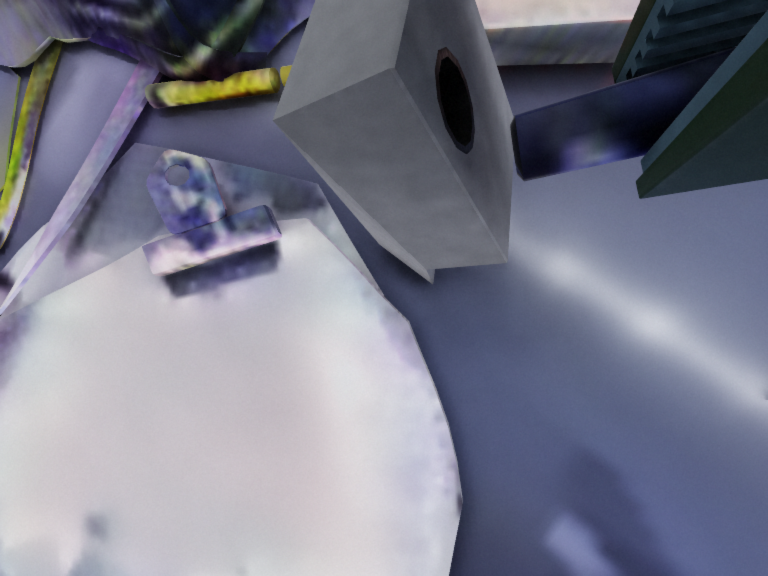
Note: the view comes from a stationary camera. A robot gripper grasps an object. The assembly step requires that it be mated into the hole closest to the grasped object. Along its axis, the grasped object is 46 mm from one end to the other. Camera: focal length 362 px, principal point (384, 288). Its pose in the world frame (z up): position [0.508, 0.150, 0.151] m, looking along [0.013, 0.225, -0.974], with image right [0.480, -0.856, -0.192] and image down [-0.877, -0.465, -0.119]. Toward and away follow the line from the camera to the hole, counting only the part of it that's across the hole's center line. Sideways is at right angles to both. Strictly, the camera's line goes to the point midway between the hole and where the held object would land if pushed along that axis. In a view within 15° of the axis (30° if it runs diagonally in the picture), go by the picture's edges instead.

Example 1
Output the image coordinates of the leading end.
(513, 150)
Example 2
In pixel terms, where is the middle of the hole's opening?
(457, 103)
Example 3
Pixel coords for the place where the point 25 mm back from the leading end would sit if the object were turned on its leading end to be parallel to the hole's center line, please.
(676, 110)
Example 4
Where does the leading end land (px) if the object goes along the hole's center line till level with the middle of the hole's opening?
(462, 163)
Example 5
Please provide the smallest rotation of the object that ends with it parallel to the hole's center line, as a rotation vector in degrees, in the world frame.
[-7, -6, -5]
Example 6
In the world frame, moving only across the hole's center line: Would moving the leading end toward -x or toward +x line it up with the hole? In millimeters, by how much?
+x, 9.9 mm
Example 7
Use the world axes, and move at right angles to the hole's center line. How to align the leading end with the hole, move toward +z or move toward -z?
+z
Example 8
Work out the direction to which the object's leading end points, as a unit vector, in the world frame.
[-0.54, 0.81, -0.23]
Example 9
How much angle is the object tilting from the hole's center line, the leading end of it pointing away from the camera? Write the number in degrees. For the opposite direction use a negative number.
-10
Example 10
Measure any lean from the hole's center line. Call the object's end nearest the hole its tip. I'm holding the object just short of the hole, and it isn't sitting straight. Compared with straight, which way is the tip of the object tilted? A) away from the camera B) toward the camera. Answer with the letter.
B
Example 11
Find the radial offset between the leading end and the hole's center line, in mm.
12.2 mm
